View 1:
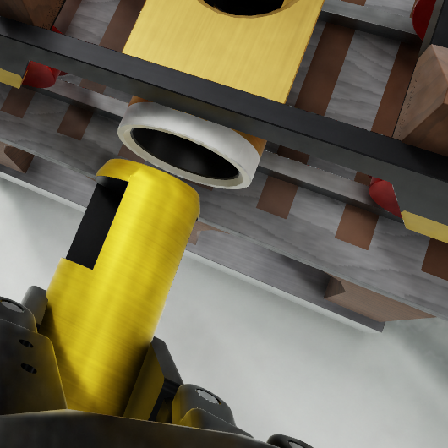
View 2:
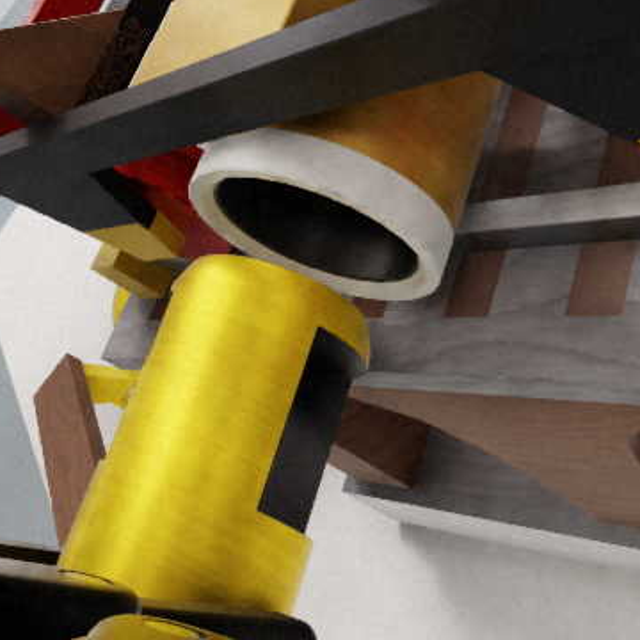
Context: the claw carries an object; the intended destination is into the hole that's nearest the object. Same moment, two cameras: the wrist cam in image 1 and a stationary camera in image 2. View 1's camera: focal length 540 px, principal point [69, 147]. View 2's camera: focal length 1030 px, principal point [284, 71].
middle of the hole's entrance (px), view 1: [181, 157]
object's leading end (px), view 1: [153, 179]
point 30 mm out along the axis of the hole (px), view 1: [141, 252]
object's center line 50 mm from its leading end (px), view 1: [87, 343]
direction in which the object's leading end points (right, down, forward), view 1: [0.40, -0.89, 0.21]
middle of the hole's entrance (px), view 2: [310, 237]
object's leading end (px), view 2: [279, 296]
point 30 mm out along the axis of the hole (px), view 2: [239, 428]
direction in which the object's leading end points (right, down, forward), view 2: [0.33, -0.81, 0.48]
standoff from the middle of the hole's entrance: 9 mm
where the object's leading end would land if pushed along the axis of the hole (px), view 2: [298, 245]
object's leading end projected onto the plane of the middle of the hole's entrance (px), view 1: [164, 153]
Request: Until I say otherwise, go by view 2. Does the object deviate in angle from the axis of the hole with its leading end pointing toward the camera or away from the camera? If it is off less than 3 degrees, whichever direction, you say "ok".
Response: ok
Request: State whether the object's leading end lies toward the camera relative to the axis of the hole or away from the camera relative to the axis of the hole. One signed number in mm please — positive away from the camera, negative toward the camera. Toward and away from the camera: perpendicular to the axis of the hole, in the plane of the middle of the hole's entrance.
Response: 6
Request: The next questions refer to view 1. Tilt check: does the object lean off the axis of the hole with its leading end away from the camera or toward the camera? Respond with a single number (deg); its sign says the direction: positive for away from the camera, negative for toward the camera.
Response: 0
